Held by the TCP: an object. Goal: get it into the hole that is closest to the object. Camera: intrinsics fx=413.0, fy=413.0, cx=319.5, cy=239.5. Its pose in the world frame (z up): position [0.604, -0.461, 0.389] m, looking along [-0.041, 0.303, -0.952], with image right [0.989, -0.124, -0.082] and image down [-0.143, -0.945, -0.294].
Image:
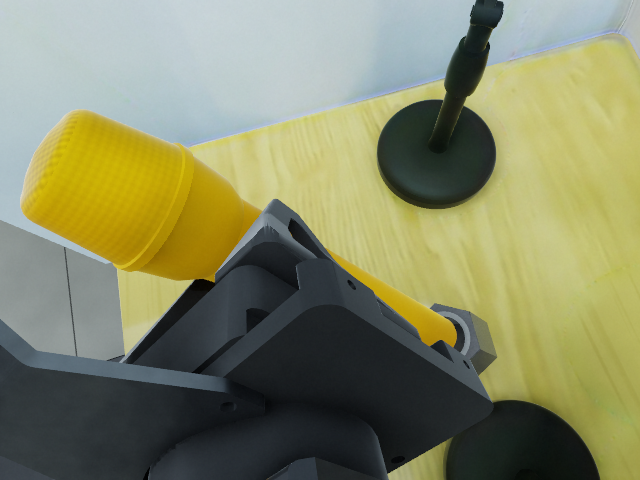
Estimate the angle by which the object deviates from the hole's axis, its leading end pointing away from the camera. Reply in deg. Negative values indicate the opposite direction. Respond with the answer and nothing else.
-7

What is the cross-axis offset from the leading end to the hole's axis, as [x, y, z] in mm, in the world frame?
[0.1, -0.2, 0.1]

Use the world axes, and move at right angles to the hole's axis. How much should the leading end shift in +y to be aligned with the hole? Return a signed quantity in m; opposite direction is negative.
-0.0002

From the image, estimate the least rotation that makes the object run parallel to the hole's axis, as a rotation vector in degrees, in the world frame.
[4, 6, 1]

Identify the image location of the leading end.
(440,336)

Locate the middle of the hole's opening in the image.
(443,338)

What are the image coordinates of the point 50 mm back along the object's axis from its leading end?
(398,317)

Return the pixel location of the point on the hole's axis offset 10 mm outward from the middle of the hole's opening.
(437,335)

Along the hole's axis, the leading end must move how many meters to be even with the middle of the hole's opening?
0.0035 m

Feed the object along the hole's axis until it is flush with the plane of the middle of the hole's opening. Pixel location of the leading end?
(442,337)
